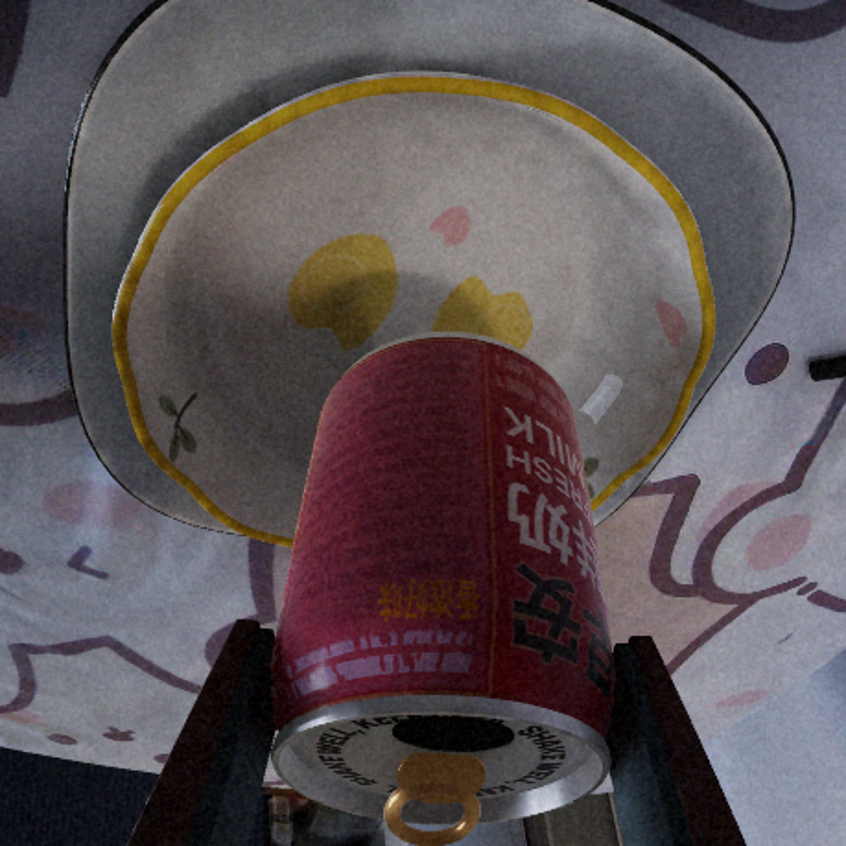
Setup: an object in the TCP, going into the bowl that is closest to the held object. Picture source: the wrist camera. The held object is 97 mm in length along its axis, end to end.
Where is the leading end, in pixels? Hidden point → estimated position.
(447, 434)
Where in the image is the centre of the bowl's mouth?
(422, 381)
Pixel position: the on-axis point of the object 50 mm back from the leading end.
(444, 599)
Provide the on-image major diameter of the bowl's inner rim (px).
573 px
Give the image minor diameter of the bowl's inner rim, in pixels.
461 px
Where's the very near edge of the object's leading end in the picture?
(434, 331)
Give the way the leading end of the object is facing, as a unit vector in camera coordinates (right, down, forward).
[0.02, -0.73, 0.68]
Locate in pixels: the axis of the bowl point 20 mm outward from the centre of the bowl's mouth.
(430, 438)
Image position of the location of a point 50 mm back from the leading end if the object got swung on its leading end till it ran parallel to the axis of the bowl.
(474, 601)
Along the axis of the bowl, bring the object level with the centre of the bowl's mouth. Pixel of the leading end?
(445, 421)
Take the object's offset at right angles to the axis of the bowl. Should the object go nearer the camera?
Yes
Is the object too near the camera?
No
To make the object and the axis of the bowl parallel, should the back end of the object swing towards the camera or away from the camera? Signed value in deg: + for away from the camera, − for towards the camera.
+2
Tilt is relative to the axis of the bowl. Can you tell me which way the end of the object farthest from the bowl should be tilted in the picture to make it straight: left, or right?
Right
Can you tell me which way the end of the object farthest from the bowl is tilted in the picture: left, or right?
Left
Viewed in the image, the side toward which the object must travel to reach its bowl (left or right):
Left
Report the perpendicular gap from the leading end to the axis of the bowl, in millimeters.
15 mm
